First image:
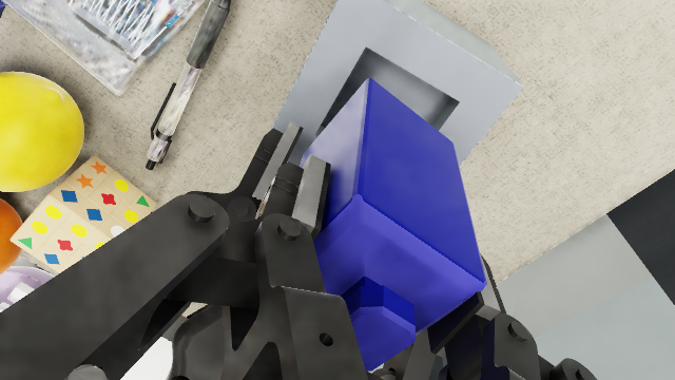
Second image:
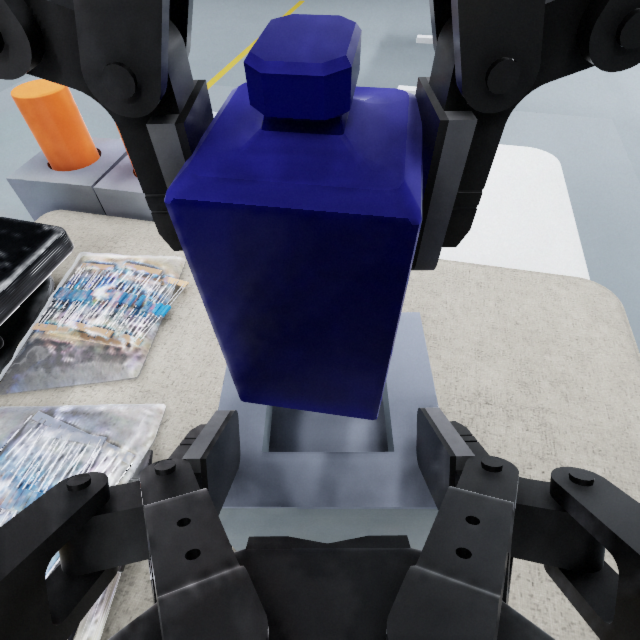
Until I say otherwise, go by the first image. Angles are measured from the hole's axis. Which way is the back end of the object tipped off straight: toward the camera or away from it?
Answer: The back end is tipped away from the camera.

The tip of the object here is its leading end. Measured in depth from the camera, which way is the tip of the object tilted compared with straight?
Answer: Toward the camera

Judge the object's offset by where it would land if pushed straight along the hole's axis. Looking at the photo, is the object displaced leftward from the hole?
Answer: Yes

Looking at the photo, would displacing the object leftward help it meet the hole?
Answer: No

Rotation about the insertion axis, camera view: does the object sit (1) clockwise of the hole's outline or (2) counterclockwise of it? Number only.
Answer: 1

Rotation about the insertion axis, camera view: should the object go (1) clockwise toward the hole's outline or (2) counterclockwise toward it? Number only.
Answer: 2

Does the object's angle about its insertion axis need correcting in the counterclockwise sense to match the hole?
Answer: Yes.

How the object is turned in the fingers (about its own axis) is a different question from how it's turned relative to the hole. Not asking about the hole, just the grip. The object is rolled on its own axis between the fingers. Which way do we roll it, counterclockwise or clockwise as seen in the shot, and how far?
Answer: Counterclockwise, 10°

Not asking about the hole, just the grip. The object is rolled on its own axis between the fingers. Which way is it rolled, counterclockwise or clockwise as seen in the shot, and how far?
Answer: Clockwise, 10°

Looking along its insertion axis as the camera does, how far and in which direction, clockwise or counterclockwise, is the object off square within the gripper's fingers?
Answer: It's 10° clockwise off square in the fingers.
